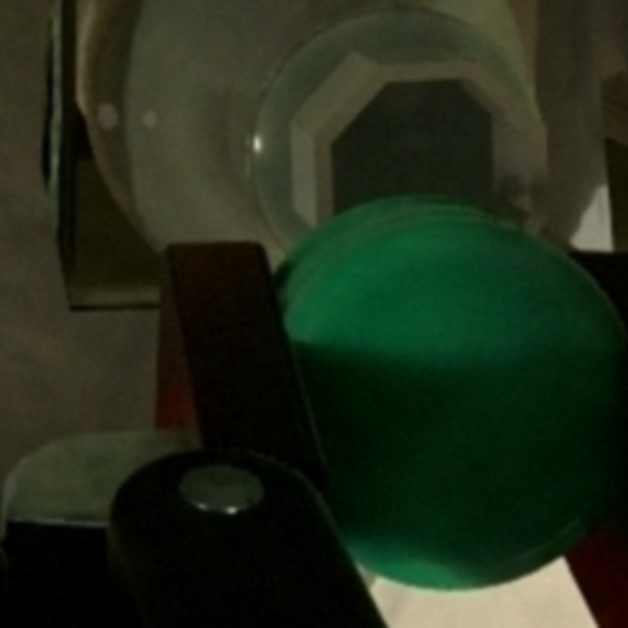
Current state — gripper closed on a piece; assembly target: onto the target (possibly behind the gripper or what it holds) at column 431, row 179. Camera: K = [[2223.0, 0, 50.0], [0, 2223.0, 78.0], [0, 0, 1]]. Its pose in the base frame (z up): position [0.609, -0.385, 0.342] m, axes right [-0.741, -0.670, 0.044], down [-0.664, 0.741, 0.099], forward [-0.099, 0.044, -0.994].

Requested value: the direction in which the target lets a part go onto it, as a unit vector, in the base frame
[0.00, 0.00, -1.00]

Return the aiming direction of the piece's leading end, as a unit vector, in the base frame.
[-0.05, 0.01, -1.00]

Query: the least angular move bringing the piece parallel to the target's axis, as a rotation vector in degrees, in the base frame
[-1, -3, 0]

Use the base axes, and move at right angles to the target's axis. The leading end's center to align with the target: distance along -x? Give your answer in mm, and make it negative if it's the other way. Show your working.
Move right ≈ 4.7 mm, along [-0.74, -0.67, 0.00]
Move down in the image ≈ -11.4 mm, along [-0.67, 0.74, 0.00]
x: 4.7 × -0.74 + -11.4 × -0.67 = 4.2 mm
So: -4.2

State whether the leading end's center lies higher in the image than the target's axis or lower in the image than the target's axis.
Lower

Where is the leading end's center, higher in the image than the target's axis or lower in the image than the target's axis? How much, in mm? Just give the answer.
Lower, 11.4 mm

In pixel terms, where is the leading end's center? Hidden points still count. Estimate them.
[415, 365]

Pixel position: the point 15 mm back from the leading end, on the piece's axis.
[454, 406]

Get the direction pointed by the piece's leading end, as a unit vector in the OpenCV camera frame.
[-0.01, -0.06, 1.00]

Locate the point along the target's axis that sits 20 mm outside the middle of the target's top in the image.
[491, 219]

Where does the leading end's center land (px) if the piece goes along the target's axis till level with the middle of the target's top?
[372, 318]

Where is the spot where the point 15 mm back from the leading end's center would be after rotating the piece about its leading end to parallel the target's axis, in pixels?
[461, 415]

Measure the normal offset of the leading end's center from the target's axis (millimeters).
12.3 mm
